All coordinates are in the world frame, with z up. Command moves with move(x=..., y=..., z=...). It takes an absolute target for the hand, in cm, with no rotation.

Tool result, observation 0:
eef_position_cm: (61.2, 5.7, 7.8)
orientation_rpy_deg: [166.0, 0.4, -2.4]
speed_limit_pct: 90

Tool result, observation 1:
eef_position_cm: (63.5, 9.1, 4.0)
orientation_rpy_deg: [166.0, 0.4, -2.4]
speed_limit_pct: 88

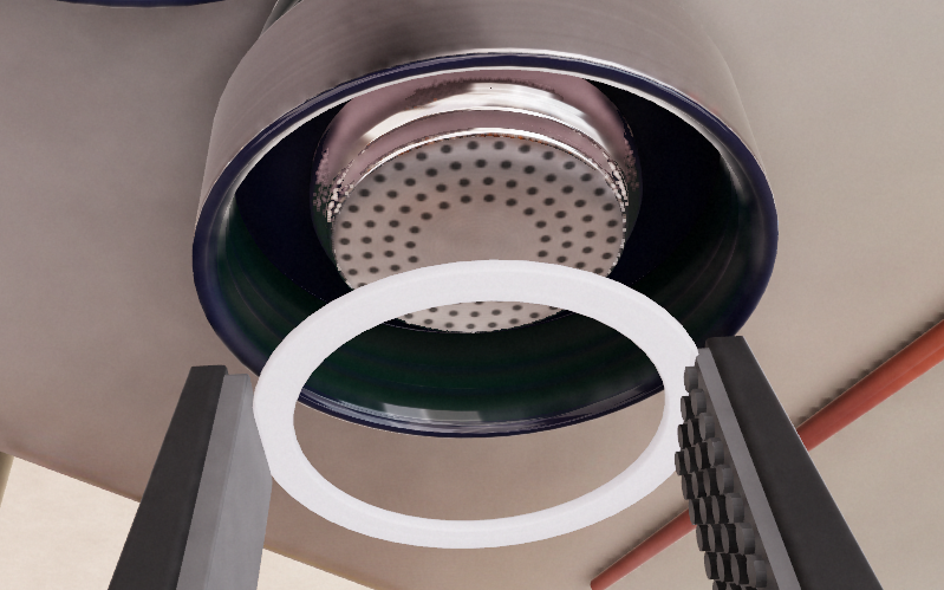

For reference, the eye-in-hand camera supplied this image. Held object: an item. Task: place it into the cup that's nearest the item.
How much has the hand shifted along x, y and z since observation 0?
(2.3, 3.4, -3.8)
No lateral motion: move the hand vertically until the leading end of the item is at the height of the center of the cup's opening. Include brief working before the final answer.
Now at (63.5, 9.1, 4.0)
Move by (0.0, 0.0, -0.5)
x: 63.5 + 0.0 = 63.5
y: 9.1 + 0.0 = 9.1
z: 4.0 - 0.5 = 3.5
Answer: move(x=63.5, y=9.1, z=3.5)
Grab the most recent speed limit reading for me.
88%
